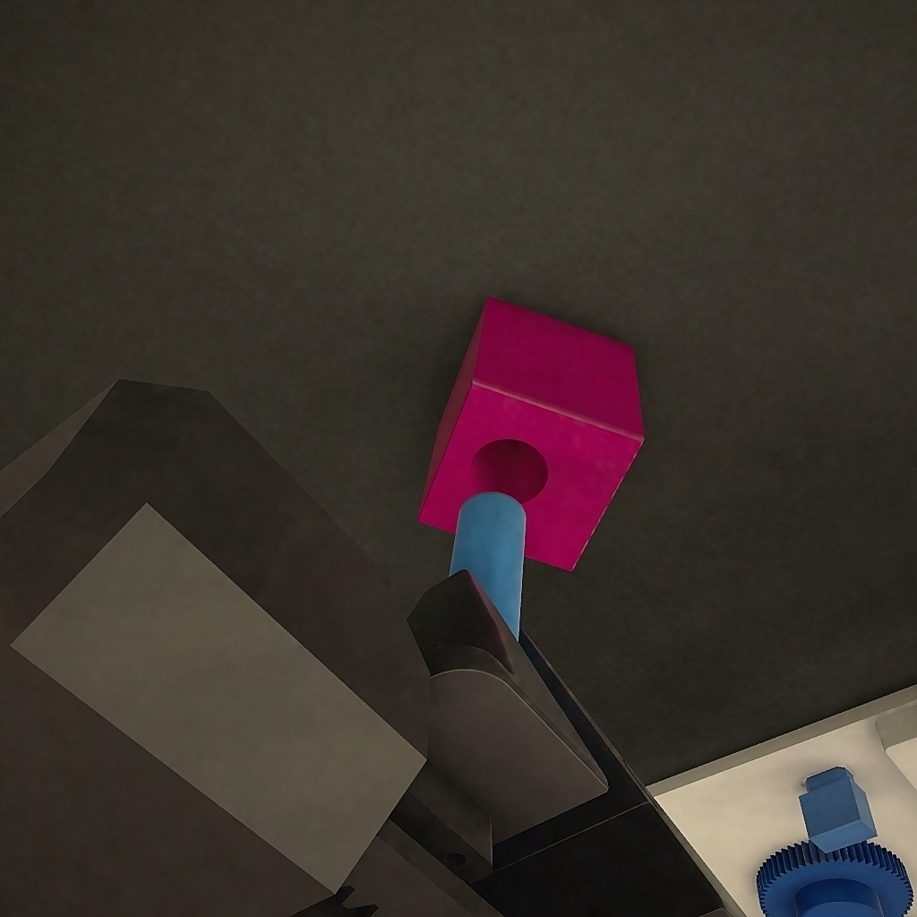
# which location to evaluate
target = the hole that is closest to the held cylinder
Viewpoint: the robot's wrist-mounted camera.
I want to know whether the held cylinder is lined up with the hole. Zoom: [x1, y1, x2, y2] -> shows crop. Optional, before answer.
[350, 340, 640, 630]
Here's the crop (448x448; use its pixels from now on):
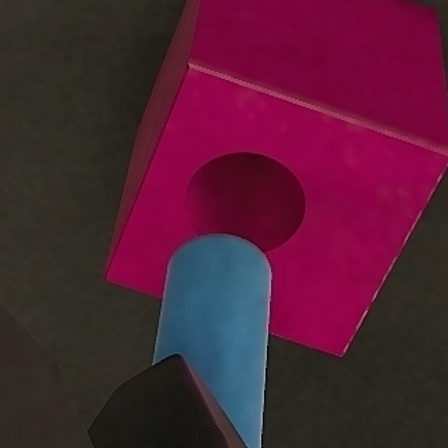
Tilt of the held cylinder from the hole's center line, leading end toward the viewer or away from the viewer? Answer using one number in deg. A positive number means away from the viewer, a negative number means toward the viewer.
-1
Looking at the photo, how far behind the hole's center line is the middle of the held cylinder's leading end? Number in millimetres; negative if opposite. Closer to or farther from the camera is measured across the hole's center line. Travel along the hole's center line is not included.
-2.6
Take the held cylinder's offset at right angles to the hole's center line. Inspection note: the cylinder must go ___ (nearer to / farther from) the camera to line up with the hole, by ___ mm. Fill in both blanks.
Farther from, 2.6 mm
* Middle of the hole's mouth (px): (244,204)
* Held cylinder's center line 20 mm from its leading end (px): (210,361)
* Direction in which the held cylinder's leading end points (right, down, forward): [0.10, -0.58, 0.81]
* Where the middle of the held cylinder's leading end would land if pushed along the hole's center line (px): (229,190)
